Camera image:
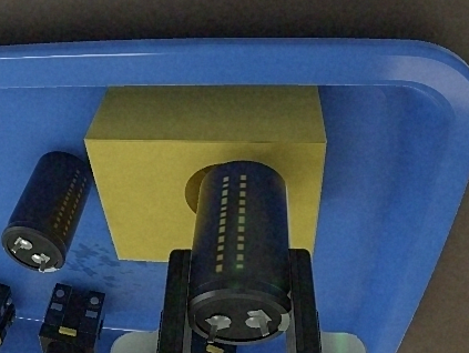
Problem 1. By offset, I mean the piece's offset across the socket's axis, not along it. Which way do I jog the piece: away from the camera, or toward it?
away
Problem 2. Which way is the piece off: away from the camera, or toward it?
toward
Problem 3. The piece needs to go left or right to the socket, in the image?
Left
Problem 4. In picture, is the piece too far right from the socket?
Yes
